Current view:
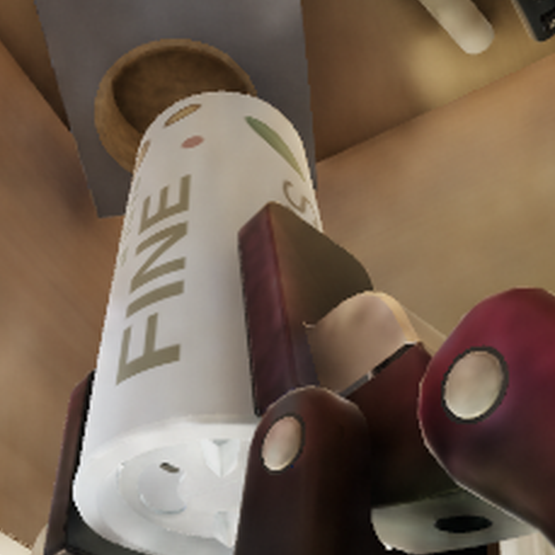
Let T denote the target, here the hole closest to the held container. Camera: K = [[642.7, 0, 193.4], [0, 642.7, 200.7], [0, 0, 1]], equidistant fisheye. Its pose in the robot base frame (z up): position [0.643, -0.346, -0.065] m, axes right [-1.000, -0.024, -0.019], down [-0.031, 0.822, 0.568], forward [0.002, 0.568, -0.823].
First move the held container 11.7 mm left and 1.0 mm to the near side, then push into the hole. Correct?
Yes. It's already straight, so go ahead.
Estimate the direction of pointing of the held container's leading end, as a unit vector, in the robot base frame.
[-0.01, 0.02, -1.00]
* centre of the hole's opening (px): [176, 116]
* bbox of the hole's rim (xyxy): [101, 46, 252, 179]
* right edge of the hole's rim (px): [252, 119]
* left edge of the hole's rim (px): [101, 115]
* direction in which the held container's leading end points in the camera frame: [0.03, -0.55, 0.84]
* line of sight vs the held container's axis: 30°
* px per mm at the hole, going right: 3.7
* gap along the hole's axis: 23.0 mm
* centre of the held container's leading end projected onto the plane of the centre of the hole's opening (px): [219, 121]
